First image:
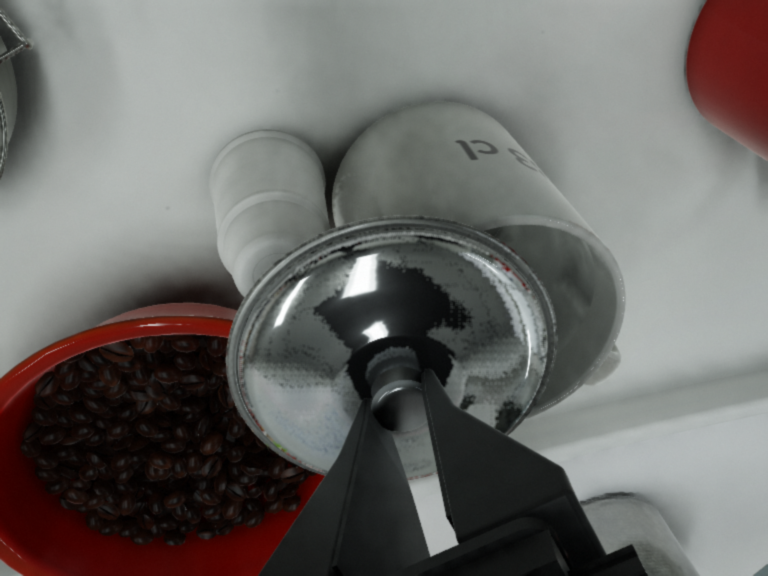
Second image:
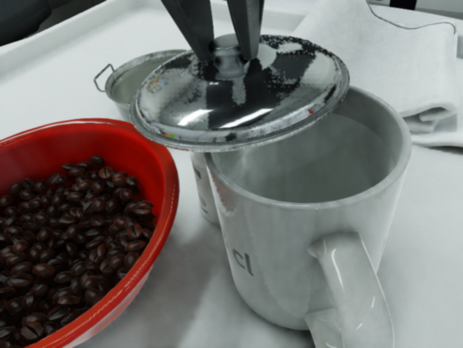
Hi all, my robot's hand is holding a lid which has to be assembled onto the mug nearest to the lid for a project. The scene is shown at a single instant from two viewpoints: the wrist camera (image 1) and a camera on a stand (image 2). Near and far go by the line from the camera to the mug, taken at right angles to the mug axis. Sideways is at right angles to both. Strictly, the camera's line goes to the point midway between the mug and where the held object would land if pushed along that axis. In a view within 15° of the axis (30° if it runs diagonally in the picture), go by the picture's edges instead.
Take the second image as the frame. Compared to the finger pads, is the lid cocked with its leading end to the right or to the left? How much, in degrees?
Right, 1°

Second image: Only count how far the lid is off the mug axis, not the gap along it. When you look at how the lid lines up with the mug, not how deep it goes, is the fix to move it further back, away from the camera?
No

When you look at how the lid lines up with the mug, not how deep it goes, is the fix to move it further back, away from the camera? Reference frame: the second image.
No

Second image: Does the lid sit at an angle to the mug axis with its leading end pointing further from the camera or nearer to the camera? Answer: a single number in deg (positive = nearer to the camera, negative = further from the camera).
+3

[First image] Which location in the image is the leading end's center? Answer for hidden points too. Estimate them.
(394, 361)

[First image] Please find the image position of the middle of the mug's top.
(502, 333)

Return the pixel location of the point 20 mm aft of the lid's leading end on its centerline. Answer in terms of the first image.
(403, 408)

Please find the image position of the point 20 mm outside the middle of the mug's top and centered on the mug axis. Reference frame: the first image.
(526, 375)

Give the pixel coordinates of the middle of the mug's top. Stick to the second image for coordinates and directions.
(303, 129)

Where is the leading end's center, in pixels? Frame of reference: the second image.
(236, 87)

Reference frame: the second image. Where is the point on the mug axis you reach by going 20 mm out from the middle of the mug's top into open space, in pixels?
(304, 85)

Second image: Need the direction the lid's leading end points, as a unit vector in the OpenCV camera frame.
[0.17, 0.75, 0.64]

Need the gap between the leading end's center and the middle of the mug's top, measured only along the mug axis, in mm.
7.9 mm

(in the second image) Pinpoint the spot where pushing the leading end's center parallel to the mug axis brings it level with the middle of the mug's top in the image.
(238, 102)

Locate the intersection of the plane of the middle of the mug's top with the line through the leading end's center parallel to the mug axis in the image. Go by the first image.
(389, 345)
